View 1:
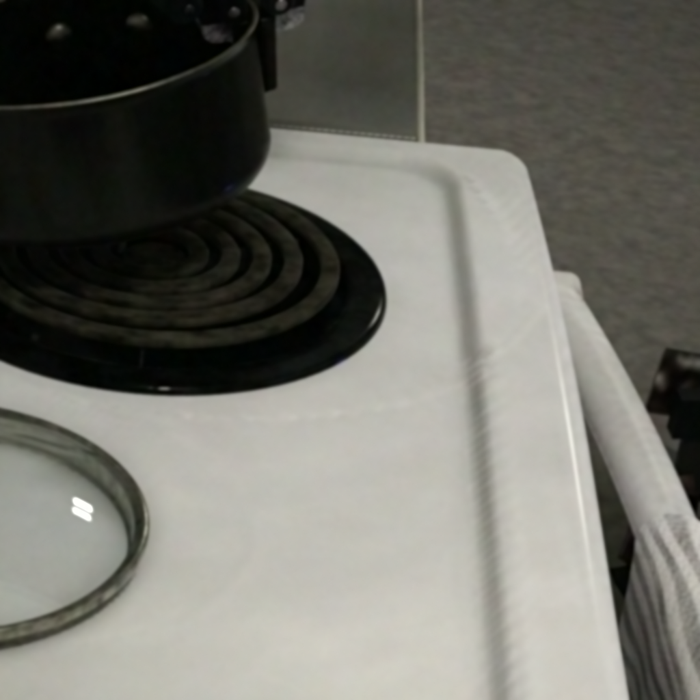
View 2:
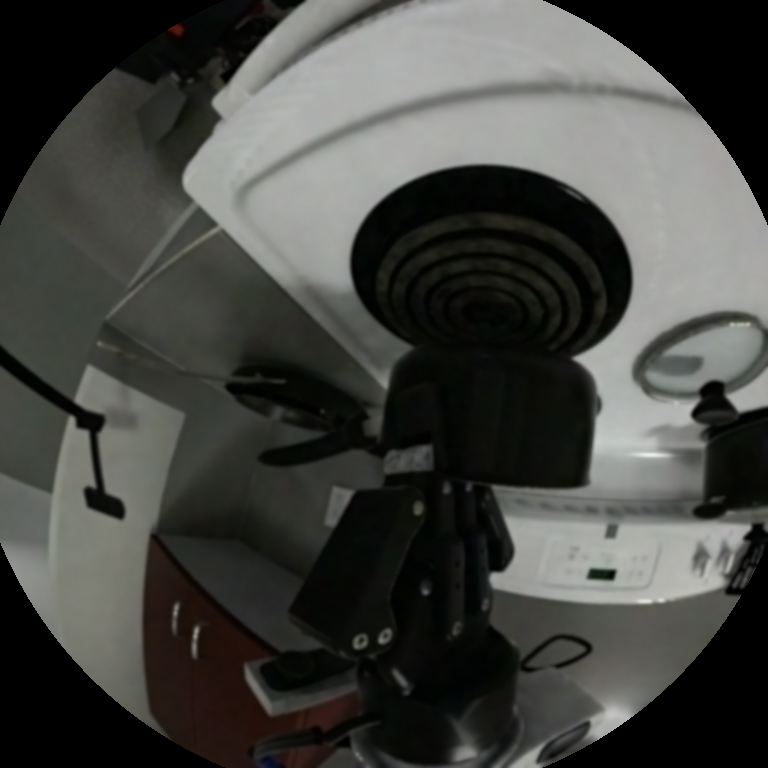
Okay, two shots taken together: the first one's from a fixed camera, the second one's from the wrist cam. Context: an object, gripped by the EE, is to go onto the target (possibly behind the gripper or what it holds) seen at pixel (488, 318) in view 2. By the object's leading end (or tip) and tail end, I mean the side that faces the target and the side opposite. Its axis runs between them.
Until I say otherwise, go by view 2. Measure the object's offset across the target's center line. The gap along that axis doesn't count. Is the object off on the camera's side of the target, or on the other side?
the other side
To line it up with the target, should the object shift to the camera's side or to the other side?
the camera's side
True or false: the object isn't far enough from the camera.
False
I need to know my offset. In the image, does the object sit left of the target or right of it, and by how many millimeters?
Right of it, 7 mm
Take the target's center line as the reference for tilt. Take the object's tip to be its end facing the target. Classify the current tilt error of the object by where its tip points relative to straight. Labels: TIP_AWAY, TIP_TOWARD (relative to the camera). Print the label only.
TIP_TOWARD
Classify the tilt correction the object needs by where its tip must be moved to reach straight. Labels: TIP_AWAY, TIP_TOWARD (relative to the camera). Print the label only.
TIP_AWAY
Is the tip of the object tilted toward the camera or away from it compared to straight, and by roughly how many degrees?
Toward the camera, 13°
